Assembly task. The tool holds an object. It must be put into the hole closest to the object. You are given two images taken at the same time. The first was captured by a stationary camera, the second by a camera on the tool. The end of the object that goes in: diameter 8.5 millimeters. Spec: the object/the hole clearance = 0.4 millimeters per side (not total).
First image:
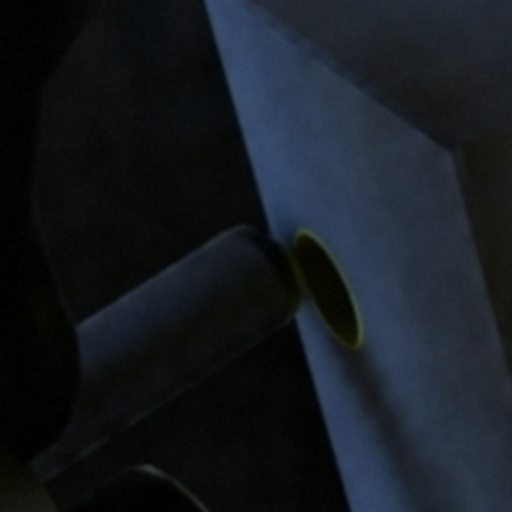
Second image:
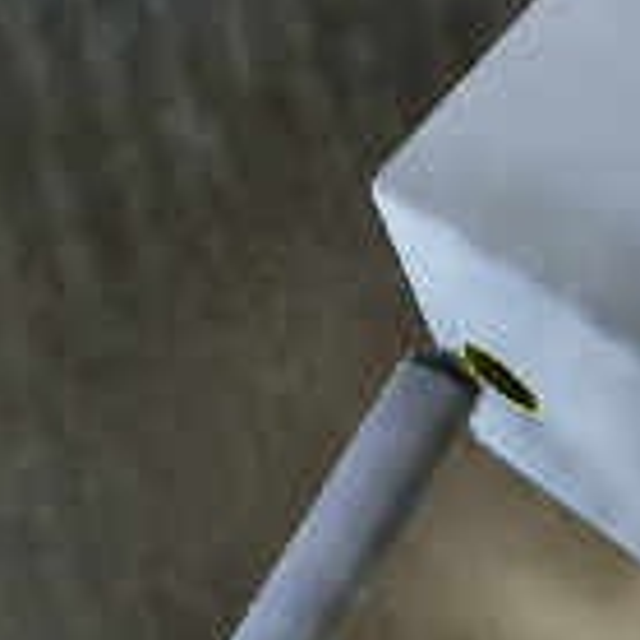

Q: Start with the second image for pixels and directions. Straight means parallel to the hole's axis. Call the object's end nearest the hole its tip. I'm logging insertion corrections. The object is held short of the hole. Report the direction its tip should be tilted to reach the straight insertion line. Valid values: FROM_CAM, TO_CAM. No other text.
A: TO_CAM
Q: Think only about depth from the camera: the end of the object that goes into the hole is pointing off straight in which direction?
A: Away from the camera
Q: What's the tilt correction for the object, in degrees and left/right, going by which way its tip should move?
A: 11.3° right
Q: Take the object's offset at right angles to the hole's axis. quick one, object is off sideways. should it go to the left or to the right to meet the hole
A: to the right
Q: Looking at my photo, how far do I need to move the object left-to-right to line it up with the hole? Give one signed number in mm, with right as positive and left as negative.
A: +4.3 mm
